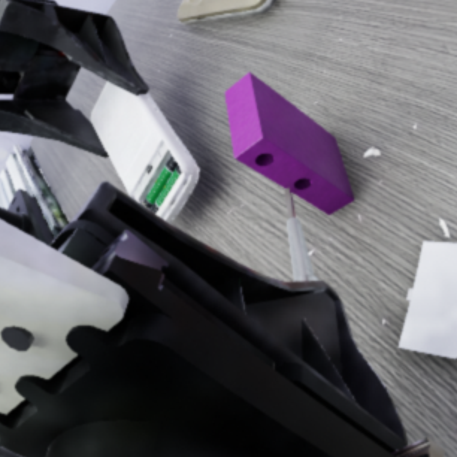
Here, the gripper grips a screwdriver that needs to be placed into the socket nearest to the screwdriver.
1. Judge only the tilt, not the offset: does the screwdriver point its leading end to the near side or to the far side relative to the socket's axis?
Far side
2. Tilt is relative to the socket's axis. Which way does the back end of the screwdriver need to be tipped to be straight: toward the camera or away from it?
The back end needs to be tipped away from the camera.
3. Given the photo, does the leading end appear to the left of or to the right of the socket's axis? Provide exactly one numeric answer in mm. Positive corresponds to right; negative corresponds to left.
-8.0
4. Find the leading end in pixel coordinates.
(286, 189)
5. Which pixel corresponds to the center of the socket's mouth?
(302, 184)
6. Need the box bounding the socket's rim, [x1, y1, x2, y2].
[293, 178, 311, 189]
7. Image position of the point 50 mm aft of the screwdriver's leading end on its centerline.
(301, 266)
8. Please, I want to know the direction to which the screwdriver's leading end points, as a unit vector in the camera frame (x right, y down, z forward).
[-0.11, -0.76, 0.64]
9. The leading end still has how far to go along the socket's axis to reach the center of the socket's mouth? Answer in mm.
0.9 mm
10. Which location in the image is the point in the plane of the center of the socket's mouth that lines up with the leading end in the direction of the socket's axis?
(286, 188)
